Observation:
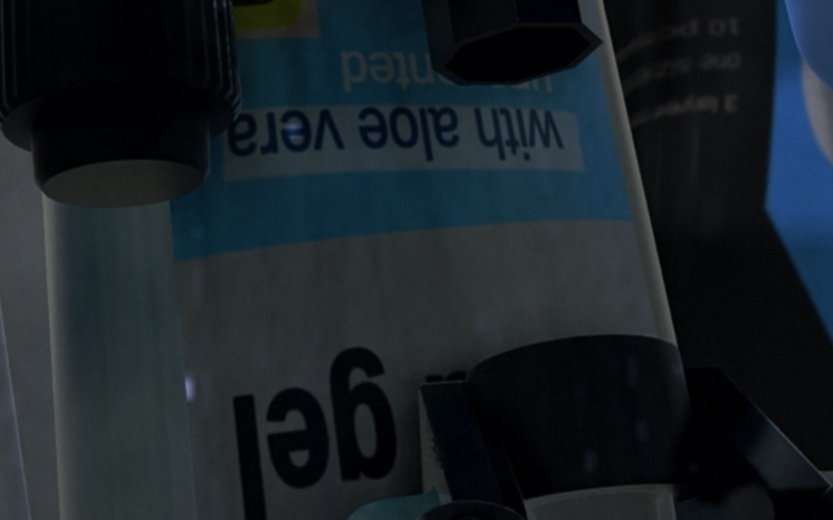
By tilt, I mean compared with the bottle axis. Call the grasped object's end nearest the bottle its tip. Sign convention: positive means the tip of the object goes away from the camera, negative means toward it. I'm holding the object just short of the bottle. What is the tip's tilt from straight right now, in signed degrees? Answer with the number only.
6
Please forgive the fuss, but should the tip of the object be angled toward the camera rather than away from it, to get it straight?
Yes
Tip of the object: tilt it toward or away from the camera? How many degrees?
Toward, 6°
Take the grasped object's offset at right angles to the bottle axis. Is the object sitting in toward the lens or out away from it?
out
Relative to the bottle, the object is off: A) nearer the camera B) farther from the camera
B
